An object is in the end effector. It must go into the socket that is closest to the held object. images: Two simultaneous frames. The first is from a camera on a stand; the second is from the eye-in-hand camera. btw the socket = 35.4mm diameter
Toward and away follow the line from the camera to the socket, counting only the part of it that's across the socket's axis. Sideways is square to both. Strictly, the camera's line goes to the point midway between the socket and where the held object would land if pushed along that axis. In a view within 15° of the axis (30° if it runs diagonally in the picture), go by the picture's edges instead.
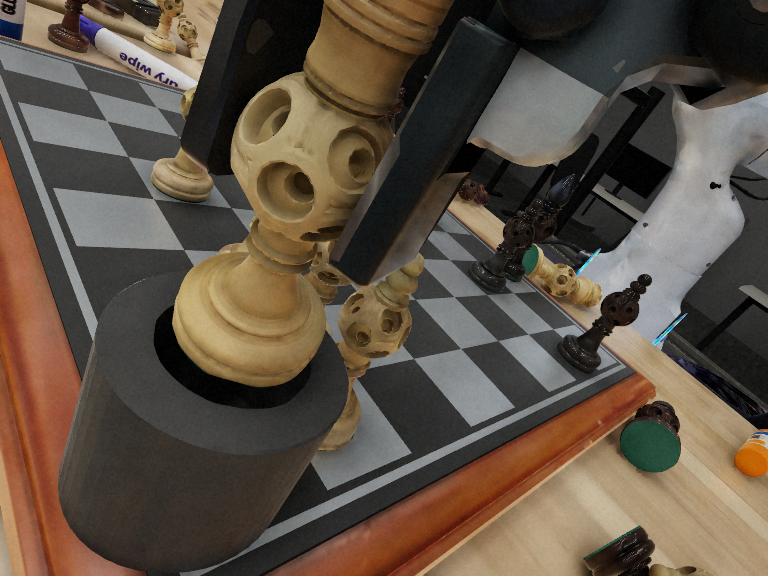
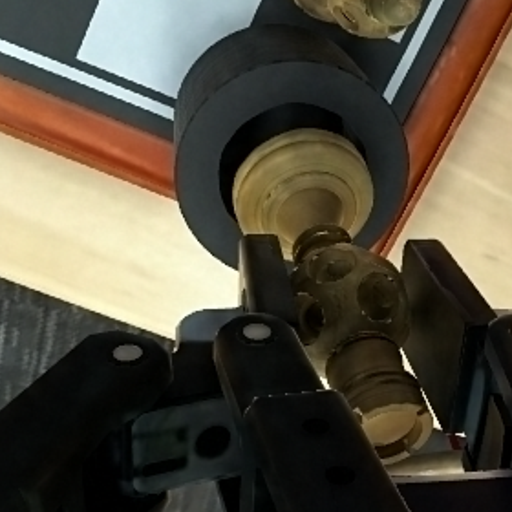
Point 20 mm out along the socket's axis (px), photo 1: (269, 277)
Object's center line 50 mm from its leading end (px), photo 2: (354, 334)
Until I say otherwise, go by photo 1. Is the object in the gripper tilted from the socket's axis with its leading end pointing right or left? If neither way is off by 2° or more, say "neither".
neither
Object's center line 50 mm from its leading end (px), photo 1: (331, 133)
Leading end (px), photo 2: (299, 185)
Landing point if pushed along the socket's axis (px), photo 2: (296, 176)
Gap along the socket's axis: 6.1 mm
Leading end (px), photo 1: (248, 327)
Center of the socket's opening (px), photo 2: (294, 176)
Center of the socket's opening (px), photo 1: (238, 346)
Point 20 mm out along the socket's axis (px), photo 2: (306, 208)
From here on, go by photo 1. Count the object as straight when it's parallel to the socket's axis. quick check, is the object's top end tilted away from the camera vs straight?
no
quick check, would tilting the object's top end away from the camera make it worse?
no
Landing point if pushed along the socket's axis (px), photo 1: (239, 347)
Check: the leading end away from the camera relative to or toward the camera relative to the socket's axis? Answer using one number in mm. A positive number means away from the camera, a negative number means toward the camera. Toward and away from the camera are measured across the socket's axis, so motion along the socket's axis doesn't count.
-0.2
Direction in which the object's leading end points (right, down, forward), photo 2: [-0.15, -0.59, 0.79]
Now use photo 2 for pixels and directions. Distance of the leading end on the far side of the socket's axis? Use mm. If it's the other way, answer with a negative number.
0.2
